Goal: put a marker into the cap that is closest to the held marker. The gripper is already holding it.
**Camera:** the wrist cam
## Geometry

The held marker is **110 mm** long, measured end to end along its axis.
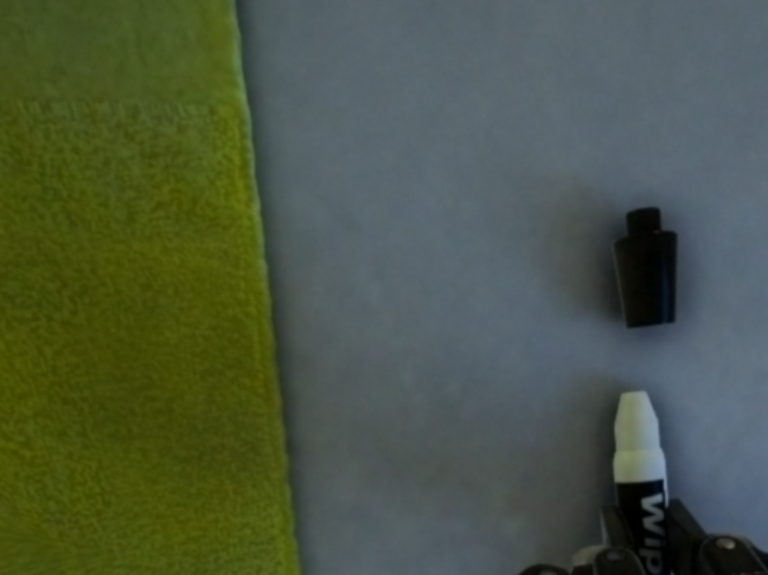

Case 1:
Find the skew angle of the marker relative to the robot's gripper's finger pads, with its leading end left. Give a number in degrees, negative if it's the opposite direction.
0
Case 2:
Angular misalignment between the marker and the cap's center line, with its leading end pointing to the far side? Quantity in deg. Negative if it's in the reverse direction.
12
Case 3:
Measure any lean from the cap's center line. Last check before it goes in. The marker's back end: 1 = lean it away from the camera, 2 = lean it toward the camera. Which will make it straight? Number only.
1
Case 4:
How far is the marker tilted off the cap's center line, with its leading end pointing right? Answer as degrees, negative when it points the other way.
0
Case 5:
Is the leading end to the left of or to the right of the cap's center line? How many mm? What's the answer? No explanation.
6.9 mm left
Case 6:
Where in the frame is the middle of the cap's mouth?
(650, 324)
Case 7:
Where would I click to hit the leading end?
(633, 392)
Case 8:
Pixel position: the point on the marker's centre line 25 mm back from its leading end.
(639, 468)
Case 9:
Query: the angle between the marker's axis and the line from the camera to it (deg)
85
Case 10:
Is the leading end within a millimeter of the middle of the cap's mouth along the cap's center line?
no
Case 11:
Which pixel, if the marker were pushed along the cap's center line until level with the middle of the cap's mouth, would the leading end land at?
(628, 327)
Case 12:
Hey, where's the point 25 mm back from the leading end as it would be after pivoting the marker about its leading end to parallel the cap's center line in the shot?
(639, 466)
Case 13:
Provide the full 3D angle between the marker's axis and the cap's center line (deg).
12
